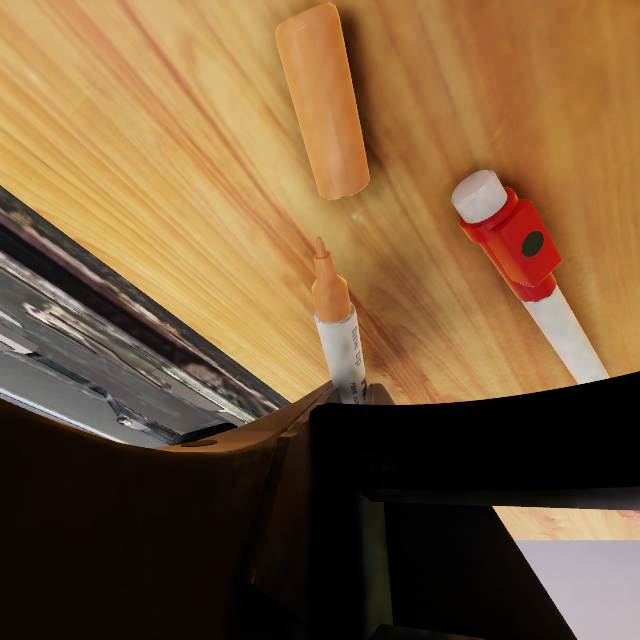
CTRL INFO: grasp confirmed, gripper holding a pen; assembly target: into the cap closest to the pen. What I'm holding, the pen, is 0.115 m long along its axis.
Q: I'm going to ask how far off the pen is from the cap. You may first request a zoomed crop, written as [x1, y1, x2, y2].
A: [180, 150, 380, 350]
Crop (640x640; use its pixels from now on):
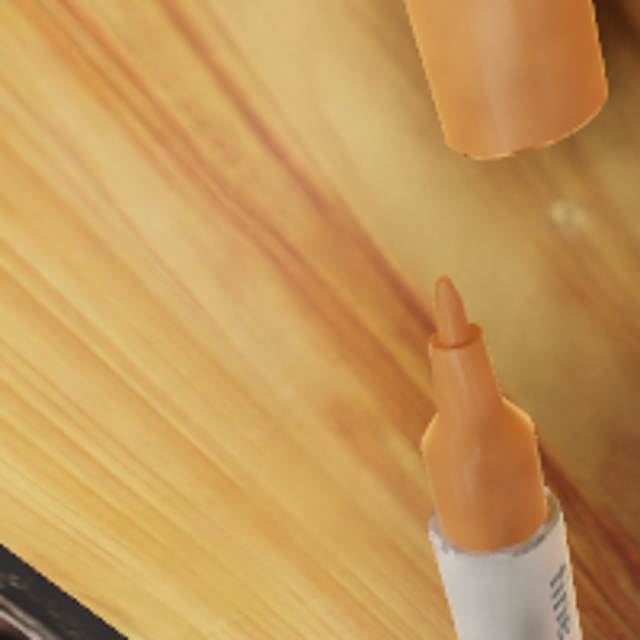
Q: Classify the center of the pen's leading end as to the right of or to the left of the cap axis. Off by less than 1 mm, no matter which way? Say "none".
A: left
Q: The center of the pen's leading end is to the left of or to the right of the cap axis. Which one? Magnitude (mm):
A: 9.4 mm left
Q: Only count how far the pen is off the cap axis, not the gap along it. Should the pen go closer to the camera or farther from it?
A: Farther
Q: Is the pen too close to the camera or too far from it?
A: Too close
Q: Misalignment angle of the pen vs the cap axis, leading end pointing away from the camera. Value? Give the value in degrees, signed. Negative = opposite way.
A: 1
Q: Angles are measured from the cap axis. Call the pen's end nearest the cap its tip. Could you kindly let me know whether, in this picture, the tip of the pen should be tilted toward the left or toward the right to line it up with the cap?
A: The tip should be tilted toward the left.
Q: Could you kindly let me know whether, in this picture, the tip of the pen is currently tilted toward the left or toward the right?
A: The tip is tilted toward the right.
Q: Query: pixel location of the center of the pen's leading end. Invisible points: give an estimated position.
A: [443, 279]
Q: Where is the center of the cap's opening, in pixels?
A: [527, 123]
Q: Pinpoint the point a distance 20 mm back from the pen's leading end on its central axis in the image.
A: [486, 480]
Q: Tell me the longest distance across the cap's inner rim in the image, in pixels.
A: 142
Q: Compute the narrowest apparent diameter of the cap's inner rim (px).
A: 49
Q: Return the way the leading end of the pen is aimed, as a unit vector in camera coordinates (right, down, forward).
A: [-0.19, -0.74, -0.65]
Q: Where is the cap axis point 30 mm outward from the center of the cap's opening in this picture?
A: [599, 427]
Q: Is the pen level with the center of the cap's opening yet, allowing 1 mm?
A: no
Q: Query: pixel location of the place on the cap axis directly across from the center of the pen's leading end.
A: [546, 204]
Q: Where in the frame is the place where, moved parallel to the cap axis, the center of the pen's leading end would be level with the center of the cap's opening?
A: [416, 198]
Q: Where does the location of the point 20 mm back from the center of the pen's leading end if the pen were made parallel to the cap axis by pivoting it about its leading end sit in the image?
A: [507, 473]
